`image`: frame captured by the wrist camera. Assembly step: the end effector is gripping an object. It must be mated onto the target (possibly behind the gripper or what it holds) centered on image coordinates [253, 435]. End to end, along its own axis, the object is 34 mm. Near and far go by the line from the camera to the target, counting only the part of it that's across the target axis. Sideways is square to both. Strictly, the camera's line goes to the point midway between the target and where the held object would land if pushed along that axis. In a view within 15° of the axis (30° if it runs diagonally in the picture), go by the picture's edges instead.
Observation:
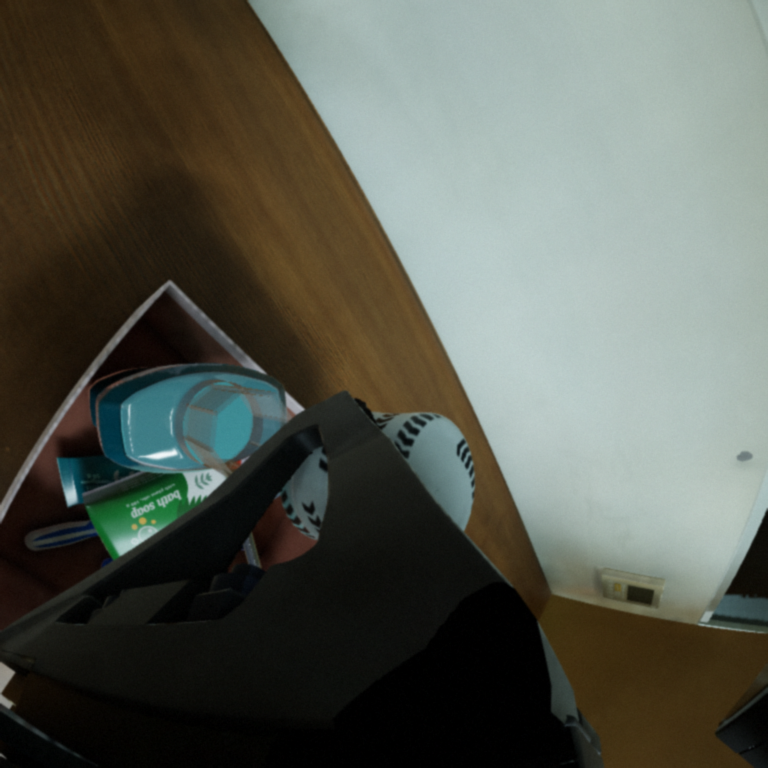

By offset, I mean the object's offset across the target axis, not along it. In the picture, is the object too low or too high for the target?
It's too low in the picture.

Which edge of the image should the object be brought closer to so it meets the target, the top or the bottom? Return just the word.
top

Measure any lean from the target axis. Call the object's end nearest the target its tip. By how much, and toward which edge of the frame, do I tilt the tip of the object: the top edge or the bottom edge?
7.2° toward the top edge

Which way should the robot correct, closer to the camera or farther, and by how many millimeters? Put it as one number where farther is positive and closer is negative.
-16 mm
